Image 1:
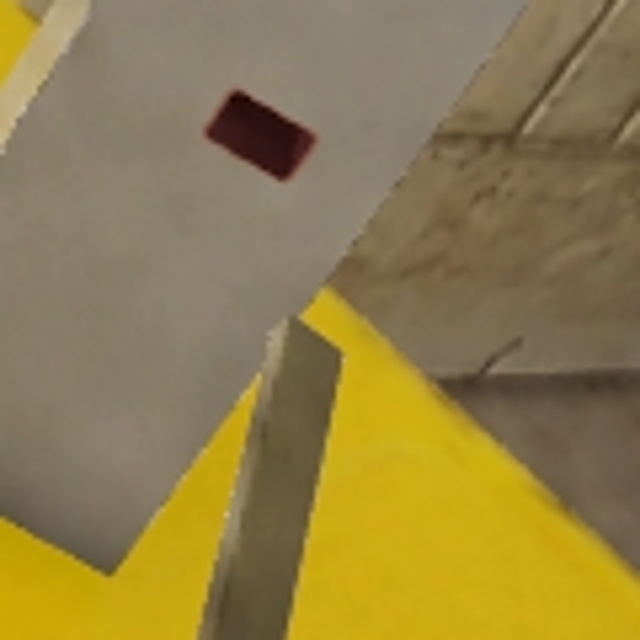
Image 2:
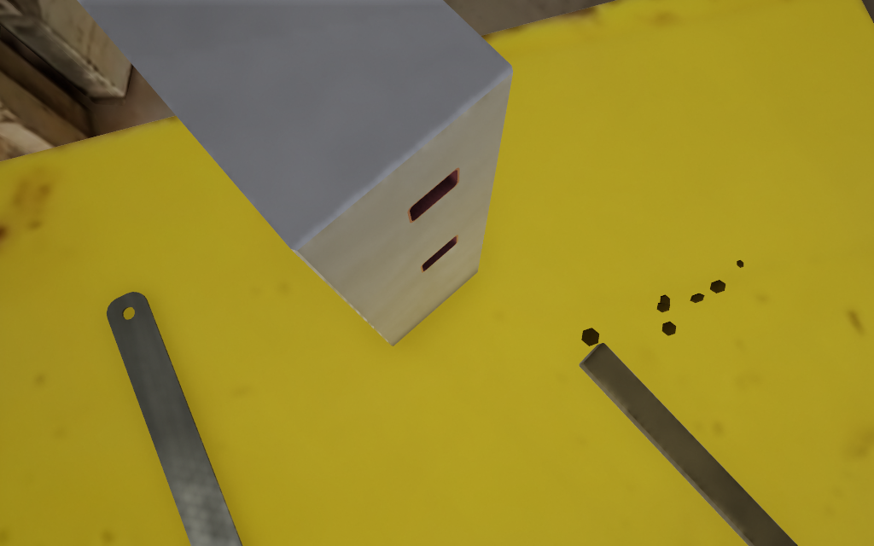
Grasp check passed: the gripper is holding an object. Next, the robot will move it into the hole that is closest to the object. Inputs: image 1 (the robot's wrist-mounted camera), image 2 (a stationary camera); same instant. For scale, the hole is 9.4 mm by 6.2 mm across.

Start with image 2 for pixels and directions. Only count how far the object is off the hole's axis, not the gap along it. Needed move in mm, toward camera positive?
-2.0 mm

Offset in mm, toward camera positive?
2.0 mm

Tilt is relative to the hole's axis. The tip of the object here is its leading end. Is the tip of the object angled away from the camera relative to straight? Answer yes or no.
no

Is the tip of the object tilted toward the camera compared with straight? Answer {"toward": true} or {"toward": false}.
{"toward": true}

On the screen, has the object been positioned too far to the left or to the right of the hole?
It has been positioned too far to the right.

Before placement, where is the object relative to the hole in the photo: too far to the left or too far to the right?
It's too far to the right.
